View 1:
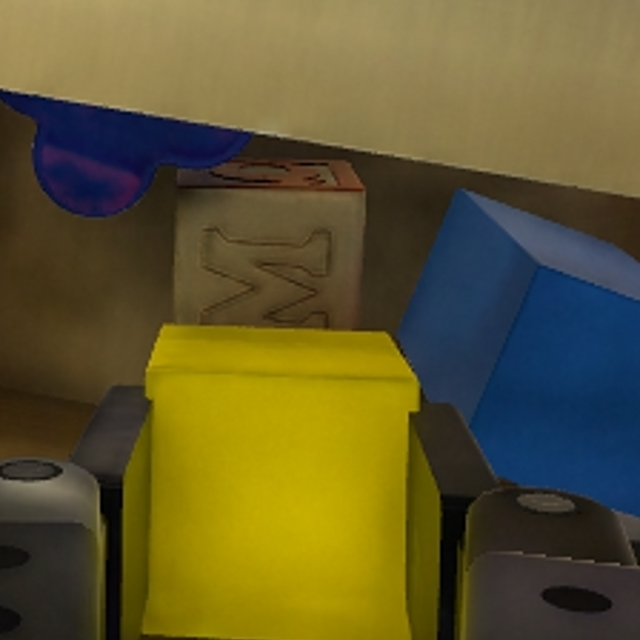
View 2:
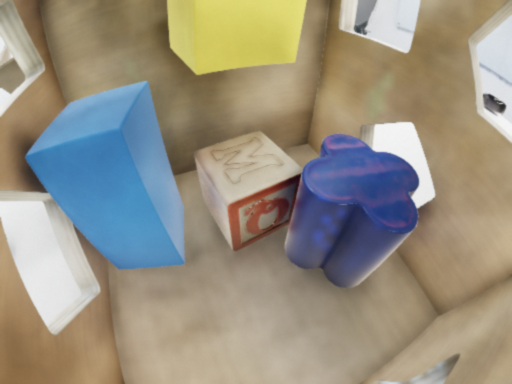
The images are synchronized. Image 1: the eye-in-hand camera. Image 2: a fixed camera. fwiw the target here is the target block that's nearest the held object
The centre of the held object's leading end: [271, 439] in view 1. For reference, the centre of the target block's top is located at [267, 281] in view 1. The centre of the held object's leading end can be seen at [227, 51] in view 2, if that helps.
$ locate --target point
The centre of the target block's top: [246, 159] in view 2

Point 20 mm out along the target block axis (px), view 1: [272, 316]
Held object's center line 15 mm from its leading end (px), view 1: [274, 471]
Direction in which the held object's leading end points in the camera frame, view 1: [0.10, -0.04, 0.99]
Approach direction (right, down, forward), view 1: [0.08, -0.15, 0.99]
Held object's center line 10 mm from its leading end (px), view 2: [228, 21]
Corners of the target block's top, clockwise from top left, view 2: [192, 150], [260, 128], [307, 171], [227, 206]
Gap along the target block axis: 34.7 mm
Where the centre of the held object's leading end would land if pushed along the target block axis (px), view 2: [231, 141]
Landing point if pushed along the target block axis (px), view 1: [262, 360]
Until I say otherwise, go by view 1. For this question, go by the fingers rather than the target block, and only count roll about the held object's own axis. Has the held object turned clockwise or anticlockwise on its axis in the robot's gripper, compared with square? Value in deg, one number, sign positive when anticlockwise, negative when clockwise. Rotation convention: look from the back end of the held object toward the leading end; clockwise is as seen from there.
0
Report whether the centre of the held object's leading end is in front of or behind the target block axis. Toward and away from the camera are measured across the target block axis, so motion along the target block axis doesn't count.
Behind
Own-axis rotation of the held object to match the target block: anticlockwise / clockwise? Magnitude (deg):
0°
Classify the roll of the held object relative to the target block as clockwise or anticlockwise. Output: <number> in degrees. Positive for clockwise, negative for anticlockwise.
0
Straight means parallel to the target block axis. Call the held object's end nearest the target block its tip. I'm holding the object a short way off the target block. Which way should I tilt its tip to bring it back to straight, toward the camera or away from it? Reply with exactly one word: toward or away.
toward
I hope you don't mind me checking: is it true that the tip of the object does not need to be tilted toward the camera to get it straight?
No
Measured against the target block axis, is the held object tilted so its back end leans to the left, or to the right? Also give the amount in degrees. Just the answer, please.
0°
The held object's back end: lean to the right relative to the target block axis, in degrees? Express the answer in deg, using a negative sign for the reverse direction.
0
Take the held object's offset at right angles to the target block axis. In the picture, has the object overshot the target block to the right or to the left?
It has overshot to the left.
